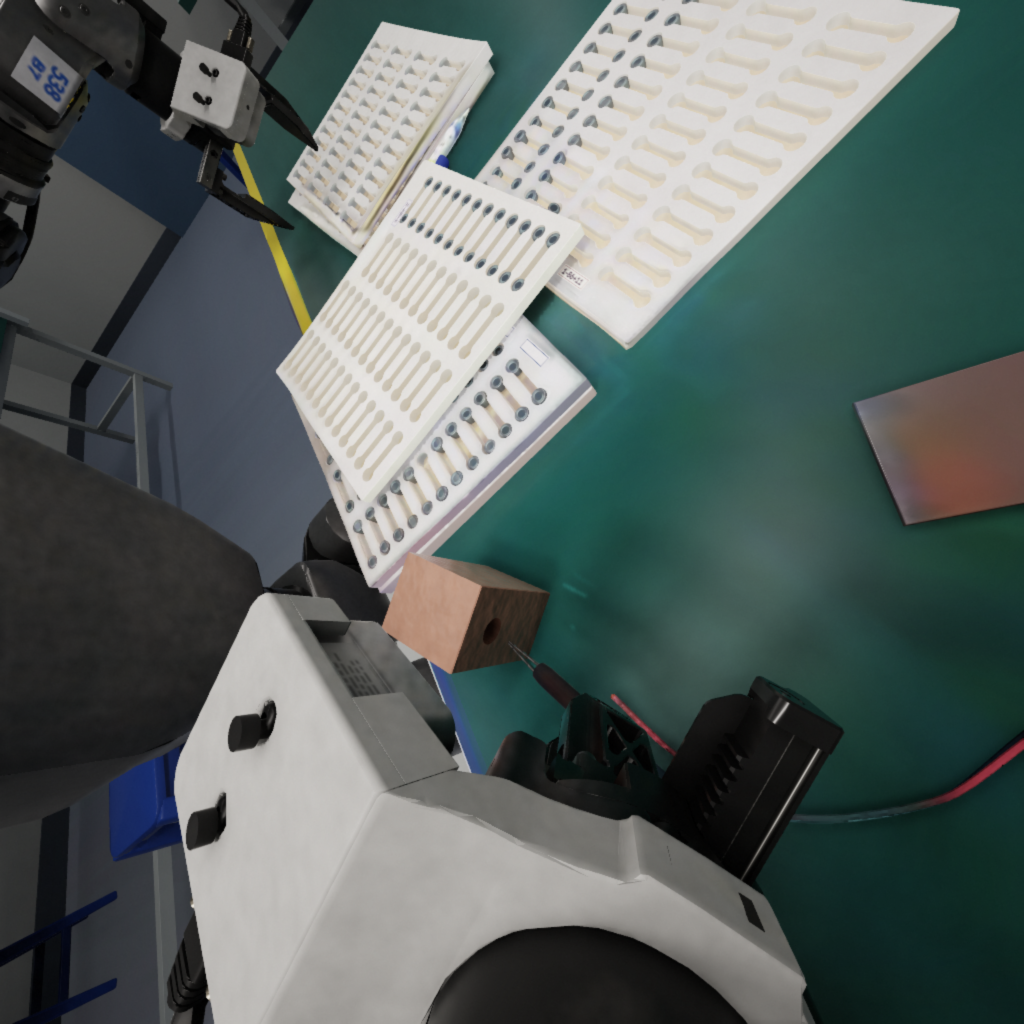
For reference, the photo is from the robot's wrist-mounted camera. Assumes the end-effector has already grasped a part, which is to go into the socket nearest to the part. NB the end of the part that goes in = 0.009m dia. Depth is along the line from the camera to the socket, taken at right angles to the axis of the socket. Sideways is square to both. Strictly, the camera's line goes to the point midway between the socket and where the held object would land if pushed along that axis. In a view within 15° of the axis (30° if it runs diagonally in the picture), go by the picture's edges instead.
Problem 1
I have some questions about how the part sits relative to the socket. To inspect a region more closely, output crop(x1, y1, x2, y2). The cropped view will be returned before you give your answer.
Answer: crop(470, 600, 580, 710)
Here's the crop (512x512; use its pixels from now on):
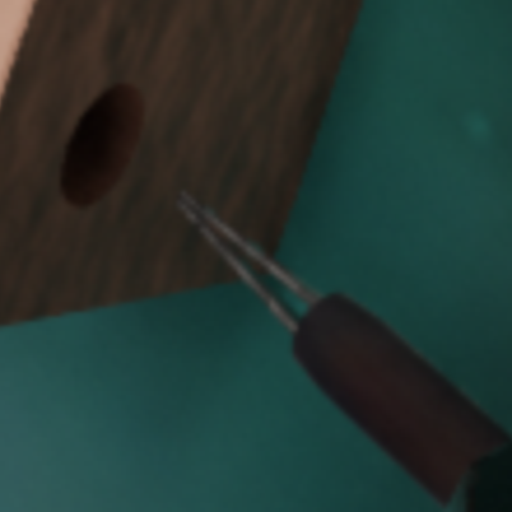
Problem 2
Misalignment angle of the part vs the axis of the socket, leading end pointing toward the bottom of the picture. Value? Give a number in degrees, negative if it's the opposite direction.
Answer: -11.3
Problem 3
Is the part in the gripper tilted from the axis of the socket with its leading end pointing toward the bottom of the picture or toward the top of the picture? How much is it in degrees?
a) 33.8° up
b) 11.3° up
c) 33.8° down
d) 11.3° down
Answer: b
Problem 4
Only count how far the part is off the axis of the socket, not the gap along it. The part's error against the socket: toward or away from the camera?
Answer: Away
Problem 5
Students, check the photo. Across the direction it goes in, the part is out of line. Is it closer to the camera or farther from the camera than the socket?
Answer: Farther
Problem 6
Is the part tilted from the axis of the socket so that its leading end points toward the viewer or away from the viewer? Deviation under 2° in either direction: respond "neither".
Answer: Away
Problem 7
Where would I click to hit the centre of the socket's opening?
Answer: (103, 145)
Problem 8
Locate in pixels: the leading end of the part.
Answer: (180, 196)
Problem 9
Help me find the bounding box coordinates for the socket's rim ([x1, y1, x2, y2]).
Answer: [60, 83, 143, 207]
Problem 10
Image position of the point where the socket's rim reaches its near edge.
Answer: (74, 129)
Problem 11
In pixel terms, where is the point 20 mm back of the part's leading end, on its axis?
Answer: (302, 309)
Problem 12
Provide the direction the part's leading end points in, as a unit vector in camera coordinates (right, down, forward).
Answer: [-0.61, -0.33, 0.72]
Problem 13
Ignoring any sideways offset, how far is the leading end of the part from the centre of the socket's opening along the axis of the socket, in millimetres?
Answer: 10 mm
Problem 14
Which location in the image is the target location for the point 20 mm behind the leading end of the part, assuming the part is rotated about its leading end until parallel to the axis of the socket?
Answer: (338, 281)
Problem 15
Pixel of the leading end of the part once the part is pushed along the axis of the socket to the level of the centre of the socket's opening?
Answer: (106, 156)
